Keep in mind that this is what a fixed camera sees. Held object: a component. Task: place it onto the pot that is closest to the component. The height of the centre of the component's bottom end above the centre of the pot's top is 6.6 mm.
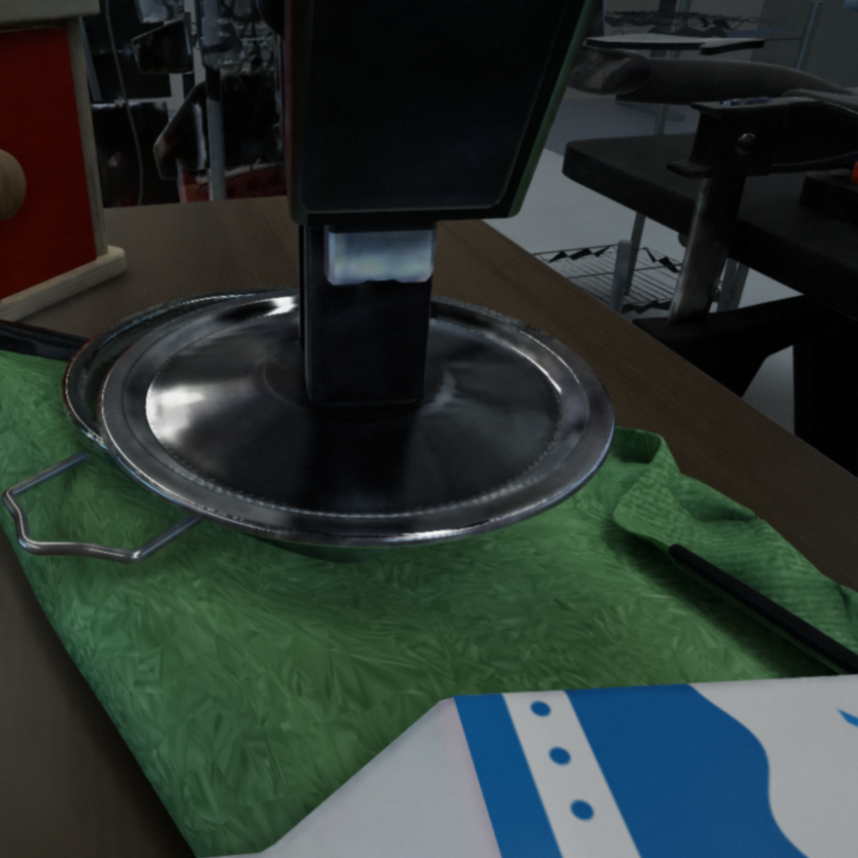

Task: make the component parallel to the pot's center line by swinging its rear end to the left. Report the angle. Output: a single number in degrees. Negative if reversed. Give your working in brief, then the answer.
Bottom at (350, 391)
10 mm back along its center line: (351, 346)
If it were straight, that would be at (351, 345)
The difference has a component of 0.4 px to the right
At about 5.14 px/mm, that's 0.4 / 5.14 = 0.1 mm
Its rear end leans asin(0.1 / 10) = 1° that way, so its bottom points to the left
So: 1

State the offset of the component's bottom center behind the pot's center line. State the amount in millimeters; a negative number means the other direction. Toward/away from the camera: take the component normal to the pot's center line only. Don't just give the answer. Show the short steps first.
Bottom at (350, 391), pot at (275, 360)
Gap along the axis ≈ 6.6 mm
Pushed straight on, it lands at (349, 419)
Its miss has a component of 58.6 px toward the viewer
Scale that way ≈ 2.15 px/mm
Offset = 58.6 / 2.15 = 27.3 mm
So: -27.3

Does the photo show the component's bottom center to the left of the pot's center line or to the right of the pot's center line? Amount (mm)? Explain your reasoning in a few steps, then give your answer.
Bottom at (350, 391), pot at (275, 360)
Gap along the axis ≈ 6.6 mm
Pushed straight on, it lands at (349, 419)
Its miss has a component of 74.1 px to the right
Scale that way ≈ 4.56 px/mm
Offset = 74.1 / 4.56 = 16.2 mm
So: 16.2 mm right

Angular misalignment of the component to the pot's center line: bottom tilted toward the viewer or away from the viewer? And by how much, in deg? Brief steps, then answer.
If it were straight, the component would be seen about 62° from end-on
It's seen about 61° from end-on
Its rear end leans 62 - 61 = 1° toward the viewer, so its bottom points away from the viewer
So: 1° away

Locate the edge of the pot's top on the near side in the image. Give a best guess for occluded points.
(265, 481)

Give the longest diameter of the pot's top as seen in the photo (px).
431

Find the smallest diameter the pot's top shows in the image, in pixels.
195

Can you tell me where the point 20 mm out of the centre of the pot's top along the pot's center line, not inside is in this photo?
(273, 280)

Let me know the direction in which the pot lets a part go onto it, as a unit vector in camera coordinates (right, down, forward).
[0.02, 0.88, 0.48]

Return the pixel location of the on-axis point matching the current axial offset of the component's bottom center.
(274, 335)
